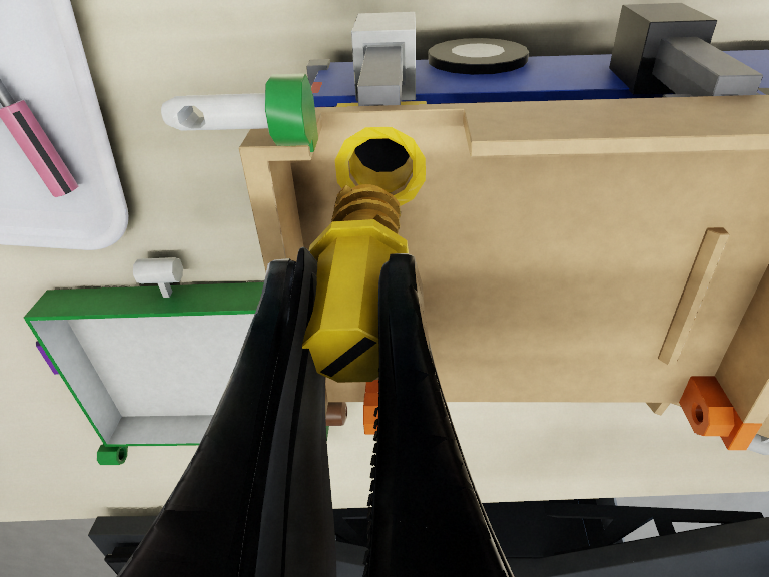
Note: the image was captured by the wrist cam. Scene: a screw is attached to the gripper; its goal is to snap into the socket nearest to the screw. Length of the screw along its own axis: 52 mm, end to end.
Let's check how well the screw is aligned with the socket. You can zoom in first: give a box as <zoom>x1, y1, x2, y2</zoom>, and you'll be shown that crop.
<zoom>160, 10, 510, 360</zoom>
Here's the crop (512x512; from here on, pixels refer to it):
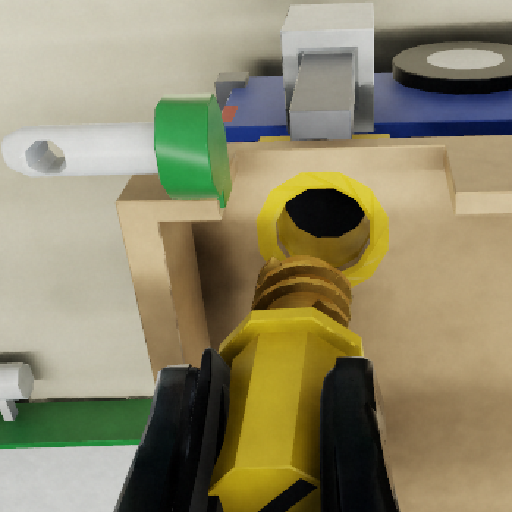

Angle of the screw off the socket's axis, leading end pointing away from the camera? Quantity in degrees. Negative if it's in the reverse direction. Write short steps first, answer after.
Leading end at x=305, y=284
50 mm back along its center line: x=276, y=497
If it were straight, that would be at x=283, y=460
The difference has a component of 40.5 px further from the camera
At about 5.11 px/mm, that's 40.5 / 5.11 = 7.9 mm
Its rear end leans asin(7.9 / 50) = 9° that way, so its leading end points nearer to the camera
Answer: -9

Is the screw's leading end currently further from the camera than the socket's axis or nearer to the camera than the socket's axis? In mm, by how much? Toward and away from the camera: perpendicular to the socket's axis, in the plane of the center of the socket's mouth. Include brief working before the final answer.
Leading end at x=305, y=284, socket at x=322, y=235
Gap along the axis ≈ 17.8 mm
Pushed straight in, it lands at x=310, y=243
Its miss has a component of 8.9 px further from the camera
Scale that way ≈ 4.44 px/mm
Offset = 8.9 / 4.44 = 2.0 mm
Answer: further, 2.0 mm
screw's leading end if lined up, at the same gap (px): x=318, y=276
